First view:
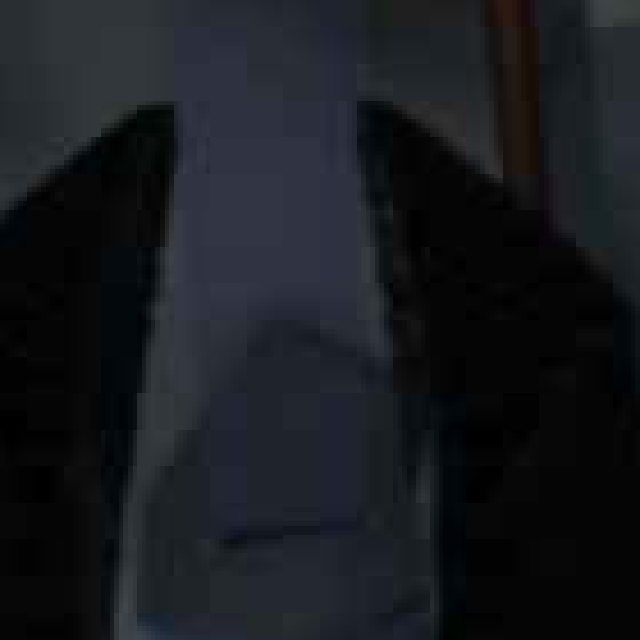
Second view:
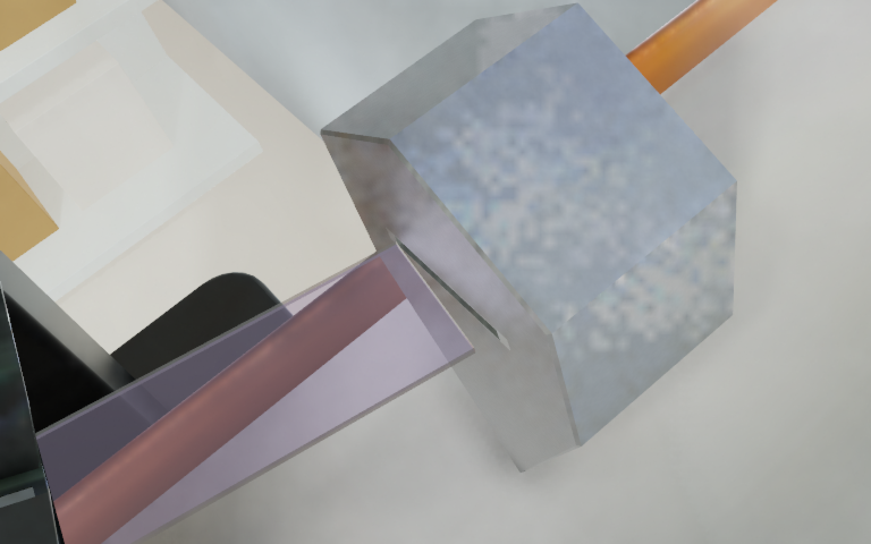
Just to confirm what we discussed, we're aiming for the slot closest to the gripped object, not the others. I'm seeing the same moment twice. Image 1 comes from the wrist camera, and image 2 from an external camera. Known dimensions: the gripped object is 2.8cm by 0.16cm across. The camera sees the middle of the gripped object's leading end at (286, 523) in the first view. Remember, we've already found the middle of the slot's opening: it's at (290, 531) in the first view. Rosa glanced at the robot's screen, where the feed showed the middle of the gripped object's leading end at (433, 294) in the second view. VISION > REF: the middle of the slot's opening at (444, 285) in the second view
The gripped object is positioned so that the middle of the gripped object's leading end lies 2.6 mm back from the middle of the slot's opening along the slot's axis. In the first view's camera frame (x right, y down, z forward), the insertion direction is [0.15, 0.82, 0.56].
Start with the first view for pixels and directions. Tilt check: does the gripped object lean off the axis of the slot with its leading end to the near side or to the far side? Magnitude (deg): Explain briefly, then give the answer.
Leading end at (286, 523)
50 mm back along its center line: (276, 321)
If it were straight, that would be at (234, 312)
The difference has a component of 15.5 px to the near side
At about 3.29 px/mm, that's 15.5 / 3.29 = 4.7 mm
Its rear end leans asin(4.7 / 50) = 5° that way, so its leading end points to the far side
Answer: Far side, 5°
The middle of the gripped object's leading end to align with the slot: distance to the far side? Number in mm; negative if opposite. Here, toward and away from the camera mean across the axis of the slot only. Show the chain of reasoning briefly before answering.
The first view: leading end at (286, 523), slot at (290, 531)
The second view: leading end at (433, 294), slot at (444, 285)
Let g be the gap along the axis, d the offset away from the first view's camera, and s the offset to the right in the first view
s ≈ -0.4 mm
In the first view it looks 1.6 mm out along the axis: 0.72 g + 0.69 d = 1.6
In the second view it looks 2.4 mm out along the axis: 0.98 g + 0.16 d + 0.14 s = 2.4
Solving: g = 2.6 mm, d = -0.4 mm
Answer: +0.4
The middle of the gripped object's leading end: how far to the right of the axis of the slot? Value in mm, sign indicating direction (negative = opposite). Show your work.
Leading end at (286, 523), slot at (290, 531)
Gap along the axis ≈ 2.6 mm
Pushed straight in, it lands at (288, 533)
Its miss has a component of 2.2 px left
Scale that way ≈ 5.11 px/mm
Offset = 2.2 / 5.11 = 0.4 mm
Answer: -0.4
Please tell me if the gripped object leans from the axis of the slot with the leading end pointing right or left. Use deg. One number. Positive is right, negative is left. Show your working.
Leading end at (286, 523)
50 mm back along its center line: (276, 321)
If it were straight, that would be at (234, 312)
The difference has a component of 38.1 px right
At about 6.02 px/mm, that's 38.1 / 6.02 = 6.3 mm
Its rear end leans asin(6.3 / 50) = 7° that way, so its leading end points left
Answer: -7
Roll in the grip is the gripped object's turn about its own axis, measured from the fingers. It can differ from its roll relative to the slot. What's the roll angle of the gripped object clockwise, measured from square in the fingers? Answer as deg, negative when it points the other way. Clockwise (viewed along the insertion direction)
-3
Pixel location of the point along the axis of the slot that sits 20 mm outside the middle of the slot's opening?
(271, 455)
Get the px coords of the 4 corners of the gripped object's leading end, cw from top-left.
(214, 524), (357, 516), (358, 522), (214, 530)
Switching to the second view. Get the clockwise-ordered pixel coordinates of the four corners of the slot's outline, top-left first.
(394, 235), (496, 330), (499, 340), (398, 245)
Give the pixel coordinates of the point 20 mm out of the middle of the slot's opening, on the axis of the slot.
(353, 356)
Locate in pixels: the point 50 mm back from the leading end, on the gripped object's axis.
(166, 441)
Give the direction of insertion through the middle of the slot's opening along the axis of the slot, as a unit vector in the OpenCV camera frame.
[0.77, -0.60, 0.21]
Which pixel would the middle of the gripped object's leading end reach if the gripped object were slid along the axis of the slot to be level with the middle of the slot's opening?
(445, 285)
